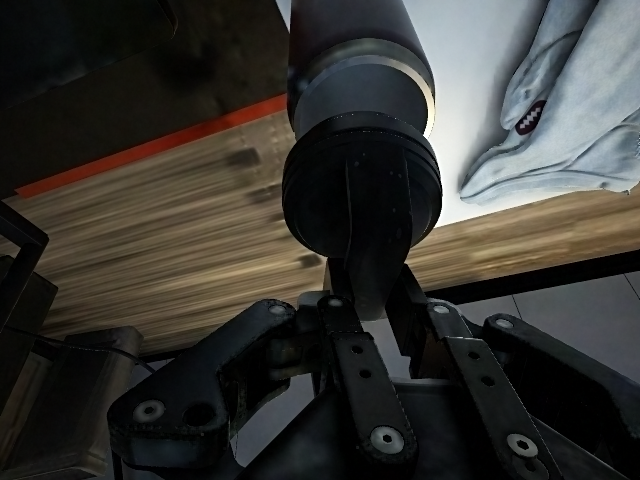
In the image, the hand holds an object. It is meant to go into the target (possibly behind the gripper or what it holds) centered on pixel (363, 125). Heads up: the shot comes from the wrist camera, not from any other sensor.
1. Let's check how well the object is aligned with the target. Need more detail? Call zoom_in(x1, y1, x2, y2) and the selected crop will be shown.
zoom_in(160, 0, 500, 340)
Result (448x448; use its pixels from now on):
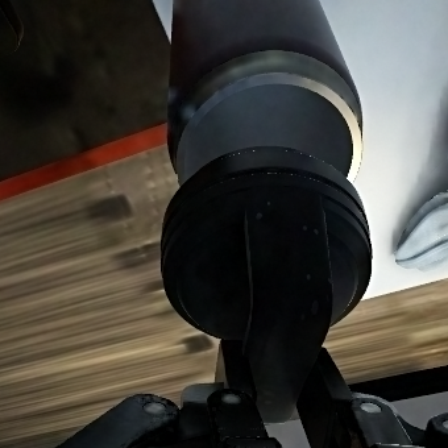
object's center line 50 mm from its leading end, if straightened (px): [274, 320]
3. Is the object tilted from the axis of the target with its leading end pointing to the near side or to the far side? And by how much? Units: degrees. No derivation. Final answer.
near side, 0.5°
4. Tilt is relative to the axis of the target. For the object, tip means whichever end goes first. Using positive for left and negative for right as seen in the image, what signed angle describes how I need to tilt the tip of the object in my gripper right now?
2.4°
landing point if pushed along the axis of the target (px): [255, 180]
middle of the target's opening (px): [268, 165]
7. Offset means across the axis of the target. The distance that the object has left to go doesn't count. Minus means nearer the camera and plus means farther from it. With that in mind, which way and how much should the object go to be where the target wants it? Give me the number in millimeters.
-6 mm
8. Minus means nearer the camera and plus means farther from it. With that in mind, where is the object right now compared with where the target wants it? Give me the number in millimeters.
+6 mm
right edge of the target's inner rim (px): [354, 149]
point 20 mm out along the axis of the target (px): [273, 194]
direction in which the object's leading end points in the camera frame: [0.01, -0.77, 0.64]
